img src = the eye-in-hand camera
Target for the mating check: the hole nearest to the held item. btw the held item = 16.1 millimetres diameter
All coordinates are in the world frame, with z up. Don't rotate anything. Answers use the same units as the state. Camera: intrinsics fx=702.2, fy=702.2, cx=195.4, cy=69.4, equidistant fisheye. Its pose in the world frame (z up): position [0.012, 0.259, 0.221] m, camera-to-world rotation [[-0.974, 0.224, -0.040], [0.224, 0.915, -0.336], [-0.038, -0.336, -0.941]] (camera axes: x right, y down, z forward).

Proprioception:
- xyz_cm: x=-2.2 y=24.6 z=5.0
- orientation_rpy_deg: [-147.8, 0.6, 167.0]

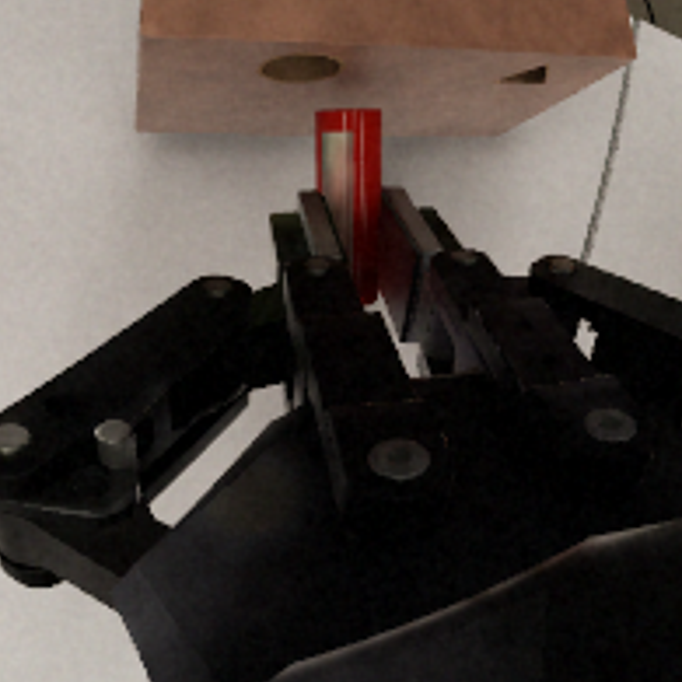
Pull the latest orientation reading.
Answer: [-147.8, 0.6, 167.0]
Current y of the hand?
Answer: 24.6
